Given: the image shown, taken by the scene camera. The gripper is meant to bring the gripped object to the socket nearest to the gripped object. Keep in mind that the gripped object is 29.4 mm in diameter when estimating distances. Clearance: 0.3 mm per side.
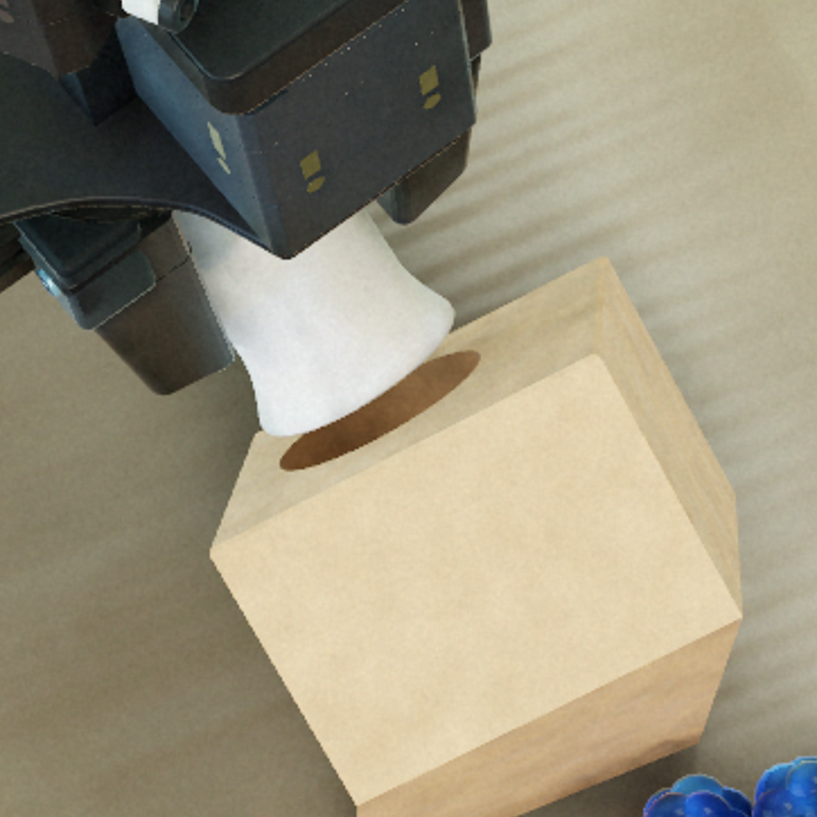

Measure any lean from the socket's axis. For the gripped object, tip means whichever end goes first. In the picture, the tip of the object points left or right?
right
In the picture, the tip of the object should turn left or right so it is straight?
left
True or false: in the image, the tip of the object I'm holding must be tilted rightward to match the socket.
False
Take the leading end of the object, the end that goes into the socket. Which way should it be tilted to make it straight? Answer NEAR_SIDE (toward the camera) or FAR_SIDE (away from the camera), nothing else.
NEAR_SIDE
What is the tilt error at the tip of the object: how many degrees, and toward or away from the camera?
4.9° away from the camera
